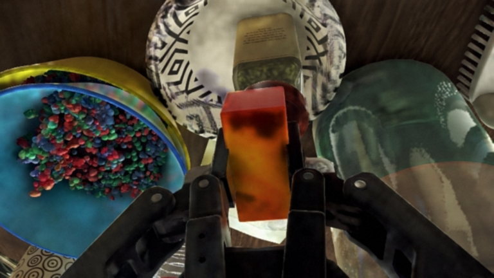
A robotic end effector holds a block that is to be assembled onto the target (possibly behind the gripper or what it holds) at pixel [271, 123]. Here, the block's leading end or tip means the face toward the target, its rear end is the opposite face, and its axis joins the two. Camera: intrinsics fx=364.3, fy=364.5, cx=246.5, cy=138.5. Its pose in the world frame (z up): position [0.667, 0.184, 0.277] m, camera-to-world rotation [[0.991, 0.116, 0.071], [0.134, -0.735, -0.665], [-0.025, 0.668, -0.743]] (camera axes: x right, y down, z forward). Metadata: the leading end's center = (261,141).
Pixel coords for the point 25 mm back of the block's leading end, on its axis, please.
(260,165)

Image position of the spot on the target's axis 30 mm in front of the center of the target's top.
(272,159)

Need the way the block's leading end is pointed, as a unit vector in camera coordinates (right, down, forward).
[0.06, -0.44, 0.90]

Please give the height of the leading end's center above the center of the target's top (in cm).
2.3 cm

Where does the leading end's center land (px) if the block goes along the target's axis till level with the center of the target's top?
(261,114)

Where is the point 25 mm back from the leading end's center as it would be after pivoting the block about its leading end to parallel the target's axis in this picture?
(261,176)

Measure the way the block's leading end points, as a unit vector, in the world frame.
[0.07, -0.27, -0.96]

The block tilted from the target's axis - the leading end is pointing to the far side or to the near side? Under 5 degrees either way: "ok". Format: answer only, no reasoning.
far side

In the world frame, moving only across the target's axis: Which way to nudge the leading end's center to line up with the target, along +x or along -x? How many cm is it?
+x, 0.7 cm

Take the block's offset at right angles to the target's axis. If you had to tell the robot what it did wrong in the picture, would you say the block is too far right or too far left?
I'd say it's too far left.

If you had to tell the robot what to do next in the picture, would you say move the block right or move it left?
I'd say move it right.

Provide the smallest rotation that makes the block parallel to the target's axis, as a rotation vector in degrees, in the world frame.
[15, 4, 0]

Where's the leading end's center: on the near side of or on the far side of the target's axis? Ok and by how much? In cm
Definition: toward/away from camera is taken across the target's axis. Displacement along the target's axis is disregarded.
near side, 0.7 cm

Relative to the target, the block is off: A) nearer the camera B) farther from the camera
A

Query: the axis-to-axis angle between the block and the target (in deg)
16 degrees
